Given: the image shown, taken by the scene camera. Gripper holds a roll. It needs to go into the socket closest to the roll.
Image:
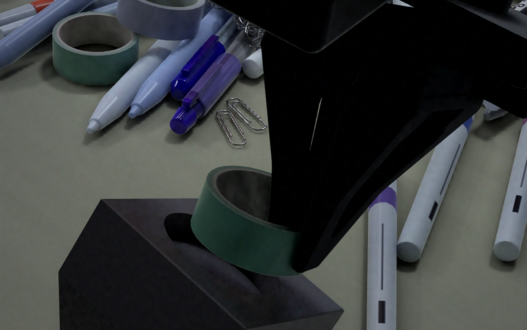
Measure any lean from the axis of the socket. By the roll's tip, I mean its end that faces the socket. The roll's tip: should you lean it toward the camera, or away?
toward
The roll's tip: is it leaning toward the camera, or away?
away
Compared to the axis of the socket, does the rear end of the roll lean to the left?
yes
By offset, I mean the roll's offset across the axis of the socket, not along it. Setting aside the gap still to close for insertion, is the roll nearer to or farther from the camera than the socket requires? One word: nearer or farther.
nearer
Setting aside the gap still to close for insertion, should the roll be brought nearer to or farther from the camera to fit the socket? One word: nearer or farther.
farther
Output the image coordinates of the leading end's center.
(251, 241)
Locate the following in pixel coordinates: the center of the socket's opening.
(222, 252)
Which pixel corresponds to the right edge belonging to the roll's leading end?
(310, 266)
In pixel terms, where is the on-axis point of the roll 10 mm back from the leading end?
(261, 215)
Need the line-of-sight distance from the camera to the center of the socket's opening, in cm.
43.3 cm
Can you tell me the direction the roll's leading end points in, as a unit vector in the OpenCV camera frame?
[-0.33, 0.87, 0.37]
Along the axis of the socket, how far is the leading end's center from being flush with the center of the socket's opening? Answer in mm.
10.9 mm
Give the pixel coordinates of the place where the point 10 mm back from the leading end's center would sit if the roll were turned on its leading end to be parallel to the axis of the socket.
(266, 217)
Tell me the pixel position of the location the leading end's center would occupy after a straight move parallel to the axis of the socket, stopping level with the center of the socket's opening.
(234, 267)
